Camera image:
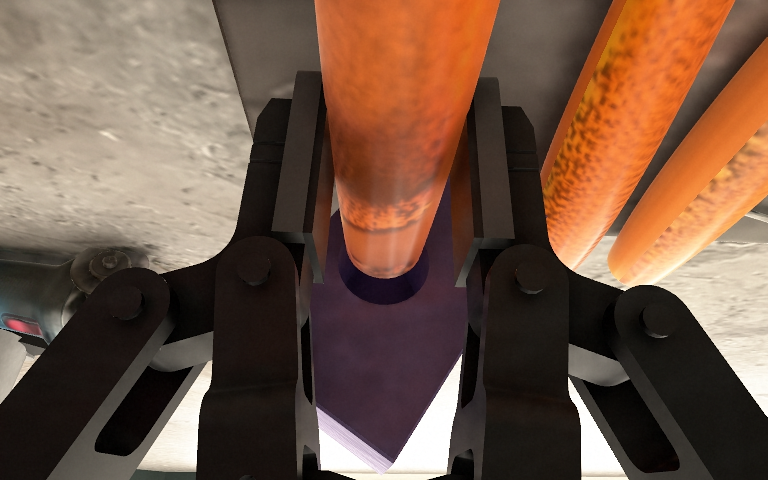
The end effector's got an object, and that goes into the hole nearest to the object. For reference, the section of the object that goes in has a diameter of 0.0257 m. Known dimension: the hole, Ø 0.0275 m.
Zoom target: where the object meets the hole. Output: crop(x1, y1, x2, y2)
crop(120, 0, 560, 440)
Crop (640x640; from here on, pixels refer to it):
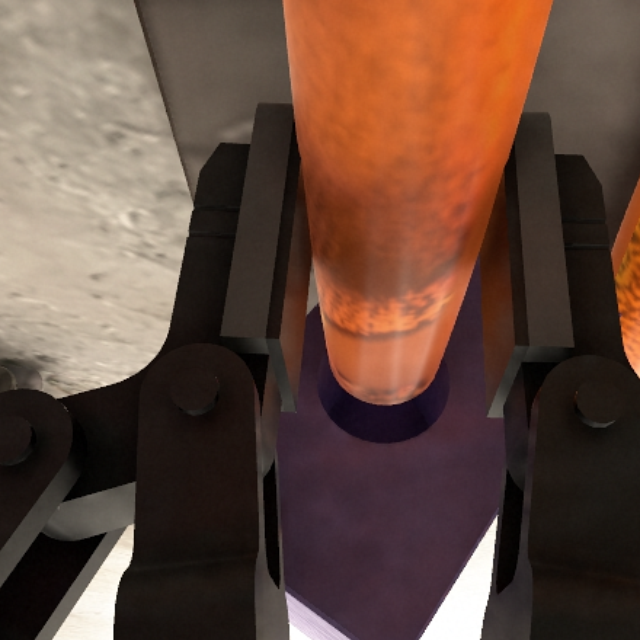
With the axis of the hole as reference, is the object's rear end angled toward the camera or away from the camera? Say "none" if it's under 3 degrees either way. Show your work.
Leading end at (384, 357)
50 mm back along its center line: (397, 206)
If it were straight, that would be at (403, 205)
The difference has a component of 1.5 px toward the camera
At about 5.45 px/mm, that's 1.5 / 5.45 = 0.3 mm
Its rear end leans asin(0.3 / 50) = 0° that way
=> none
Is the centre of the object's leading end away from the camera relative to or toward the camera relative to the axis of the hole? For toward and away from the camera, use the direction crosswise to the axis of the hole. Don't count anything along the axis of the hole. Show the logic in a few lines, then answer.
Leading end at (384, 357), hole at (383, 380)
Gap along the axis ≈ 2.4 mm
Pushed straight in, it lands at (383, 362)
Its miss has a component of 17.6 px away from the camera
Scale that way ≈ 4.35 px/mm
Offset = 17.6 / 4.35 = 4.0 mm
=> away
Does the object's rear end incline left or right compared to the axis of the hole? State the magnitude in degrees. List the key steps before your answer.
Leading end at (384, 357)
50 mm back along its center line: (397, 206)
If it were straight, that would be at (403, 205)
The difference has a component of 6.0 px left
At about 6.81 px/mm, that's 6.0 / 6.81 = 0.9 mm
Its rear end leans asin(0.9 / 50) = 1° that way, so its leading end points right
=> 1 degree left
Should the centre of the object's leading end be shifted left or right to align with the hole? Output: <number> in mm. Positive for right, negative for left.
0.6
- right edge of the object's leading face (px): (438, 364)
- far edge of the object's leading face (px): (390, 310)
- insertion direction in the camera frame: [-0.06, 0.46, 0.89]
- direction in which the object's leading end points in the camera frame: [-0.04, 0.45, 0.89]
